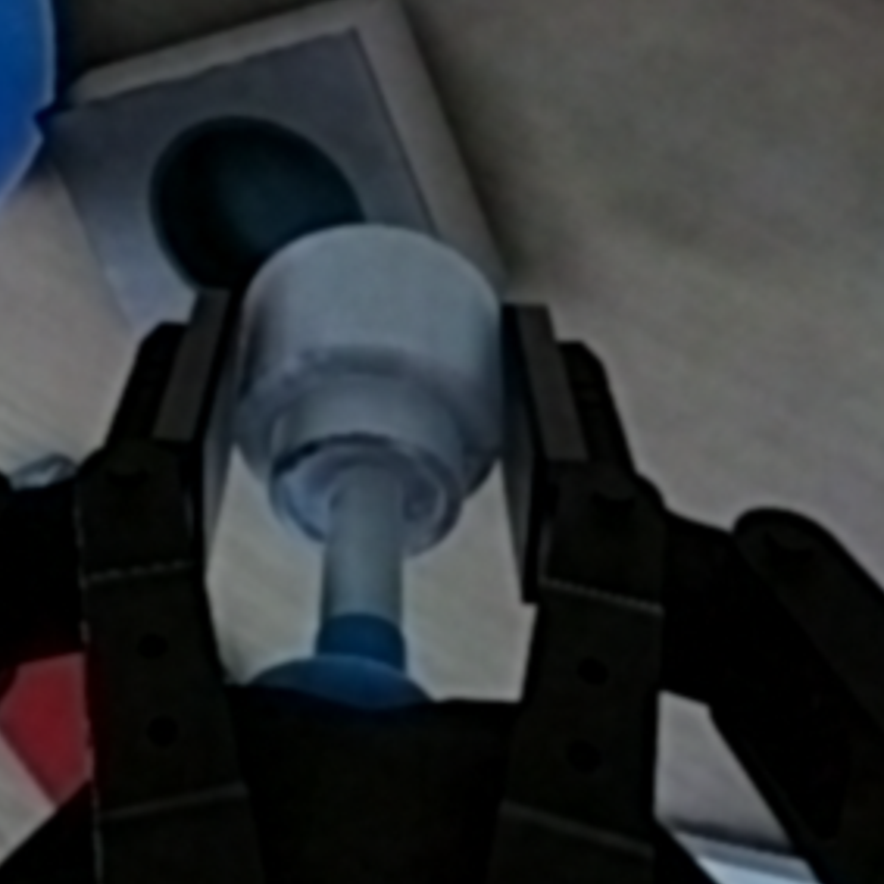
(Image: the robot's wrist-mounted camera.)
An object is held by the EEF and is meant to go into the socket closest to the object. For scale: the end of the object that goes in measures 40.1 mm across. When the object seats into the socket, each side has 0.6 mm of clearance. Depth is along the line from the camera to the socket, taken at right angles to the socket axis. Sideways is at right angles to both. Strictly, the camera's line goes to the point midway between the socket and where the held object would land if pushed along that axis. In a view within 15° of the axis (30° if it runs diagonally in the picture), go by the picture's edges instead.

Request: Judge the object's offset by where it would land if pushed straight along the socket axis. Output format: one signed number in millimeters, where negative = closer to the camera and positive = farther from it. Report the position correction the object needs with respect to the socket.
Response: 23.7
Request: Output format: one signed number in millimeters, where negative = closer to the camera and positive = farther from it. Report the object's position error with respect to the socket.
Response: -23.7
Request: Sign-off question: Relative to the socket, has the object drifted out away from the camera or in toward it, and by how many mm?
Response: In toward the camera, 23.7 mm
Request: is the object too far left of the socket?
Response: no
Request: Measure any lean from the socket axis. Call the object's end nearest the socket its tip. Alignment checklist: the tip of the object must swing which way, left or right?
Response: right
